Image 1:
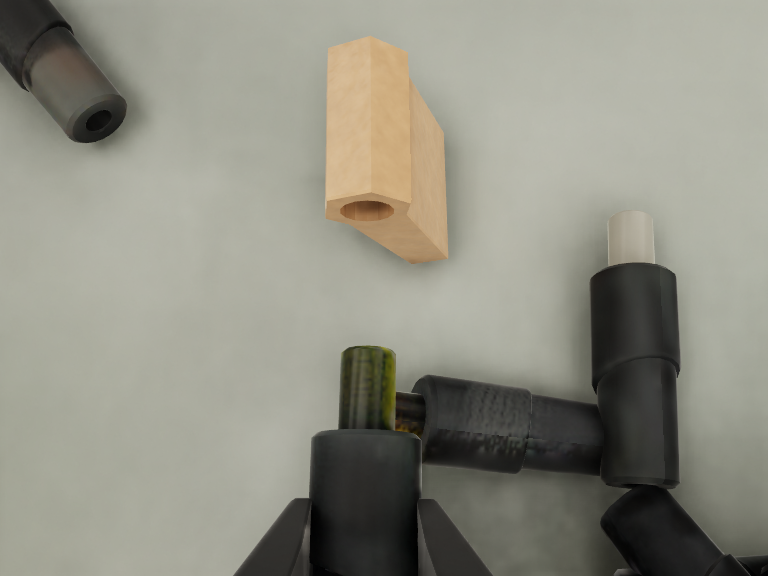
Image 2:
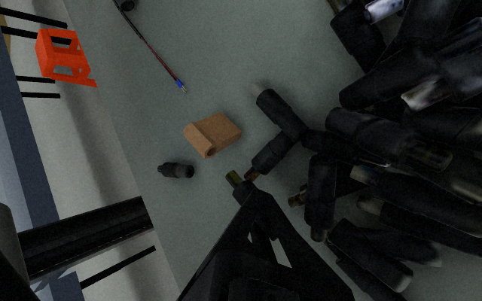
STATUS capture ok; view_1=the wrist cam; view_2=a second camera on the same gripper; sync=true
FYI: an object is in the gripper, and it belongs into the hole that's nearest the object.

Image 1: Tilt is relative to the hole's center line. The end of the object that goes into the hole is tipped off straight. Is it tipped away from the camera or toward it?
away
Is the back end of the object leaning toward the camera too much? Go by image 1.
Yes
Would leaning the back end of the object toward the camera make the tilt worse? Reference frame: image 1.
Yes
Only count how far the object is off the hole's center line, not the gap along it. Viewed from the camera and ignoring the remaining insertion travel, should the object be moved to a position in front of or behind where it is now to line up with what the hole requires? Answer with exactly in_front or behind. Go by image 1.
behind
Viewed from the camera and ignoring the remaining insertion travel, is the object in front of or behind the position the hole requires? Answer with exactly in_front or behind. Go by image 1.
in_front
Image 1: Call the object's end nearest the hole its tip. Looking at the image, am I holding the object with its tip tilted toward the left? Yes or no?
No
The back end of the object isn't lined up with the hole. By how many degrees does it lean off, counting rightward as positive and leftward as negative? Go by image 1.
-1.5°
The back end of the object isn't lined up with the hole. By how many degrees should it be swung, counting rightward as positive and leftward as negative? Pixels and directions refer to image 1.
+1.5°
